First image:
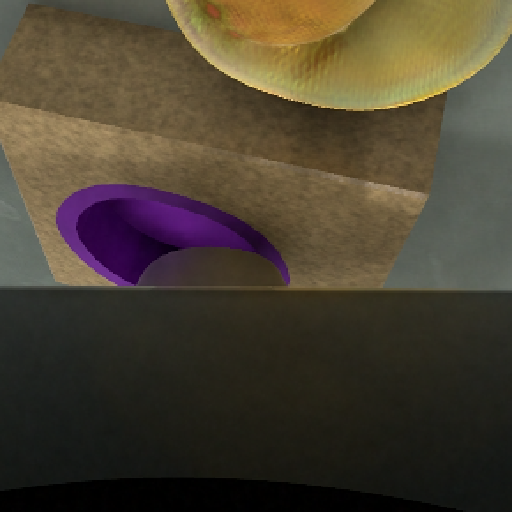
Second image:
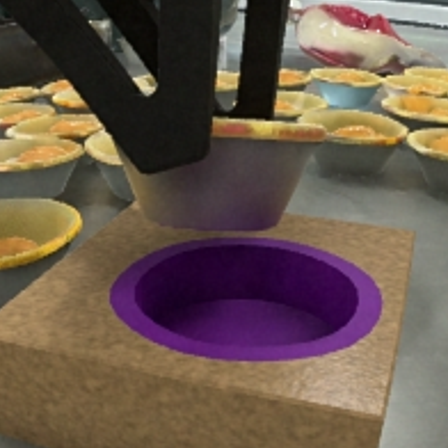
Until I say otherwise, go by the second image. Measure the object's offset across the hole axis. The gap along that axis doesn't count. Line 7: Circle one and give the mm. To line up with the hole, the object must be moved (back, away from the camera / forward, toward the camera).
Forward, toward the camera, 15.7 mm
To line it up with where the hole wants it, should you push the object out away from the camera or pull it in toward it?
Pull in
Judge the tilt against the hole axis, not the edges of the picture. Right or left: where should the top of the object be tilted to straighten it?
left
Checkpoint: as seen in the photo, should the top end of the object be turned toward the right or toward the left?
left
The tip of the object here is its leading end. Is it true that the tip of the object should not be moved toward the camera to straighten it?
Yes
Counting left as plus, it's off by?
8.4 mm
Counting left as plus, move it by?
-8.4 mm
